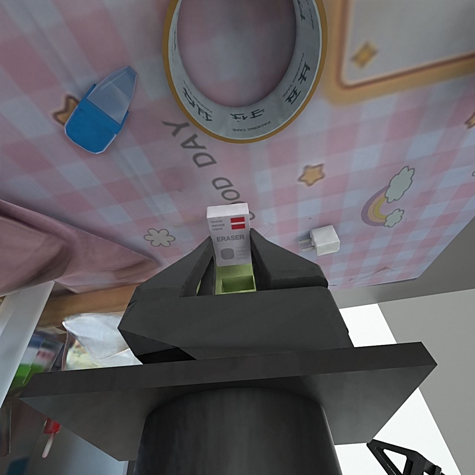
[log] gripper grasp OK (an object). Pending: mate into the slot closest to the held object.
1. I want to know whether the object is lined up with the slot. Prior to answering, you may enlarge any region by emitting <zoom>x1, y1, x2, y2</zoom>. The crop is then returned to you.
<zoom>170, 180, 300, 310</zoom>
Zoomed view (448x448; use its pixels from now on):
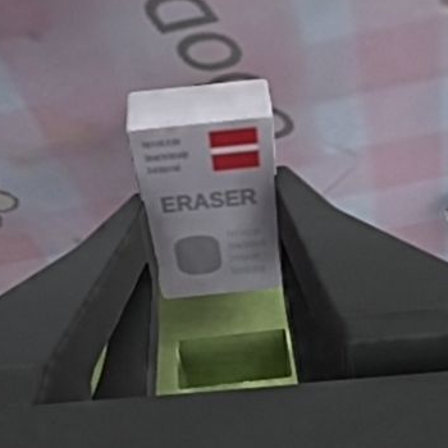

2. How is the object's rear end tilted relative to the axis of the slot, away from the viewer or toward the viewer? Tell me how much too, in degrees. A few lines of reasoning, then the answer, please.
If it were straight, the object would be seen about 33° from end-on
It's seen about 40° from end-on
Its rear end leans 40 - 33 = 7° away from the viewer, so its leading end points toward the viewer
So: away, 7°

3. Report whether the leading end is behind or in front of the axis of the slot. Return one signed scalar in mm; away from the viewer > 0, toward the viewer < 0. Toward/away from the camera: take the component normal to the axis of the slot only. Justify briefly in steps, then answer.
Leading end at [221, 274], slot at [233, 358]
Gap along the axis ≈ 31.9 mm
Pushed straight in, it lands at [231, 346]
Its miss has a component of 12.5 px away from the viewer
Scale that way ≈ 3.71 px/mm
Offset = 12.5 / 3.71 = 3.4 mm
So: +3.4

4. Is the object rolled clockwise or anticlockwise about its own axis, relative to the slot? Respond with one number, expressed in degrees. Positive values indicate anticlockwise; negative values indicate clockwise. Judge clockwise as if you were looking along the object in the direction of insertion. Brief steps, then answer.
Across its leading end, its midline runs from [163, 280] to [280, 268]
Matched to the slot, that would run from [163, 281] to [280, 267]
So it's rolled about 1° clockwise
So: -1
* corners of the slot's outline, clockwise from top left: [175, 340], [285, 328], [292, 377], [178, 390]
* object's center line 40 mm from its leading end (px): [201, 129]
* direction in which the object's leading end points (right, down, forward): [0.08, 0.71, 0.70]
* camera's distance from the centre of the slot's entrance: 19.8 cm
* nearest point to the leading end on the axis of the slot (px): [223, 287]
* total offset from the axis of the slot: 3.4 mm
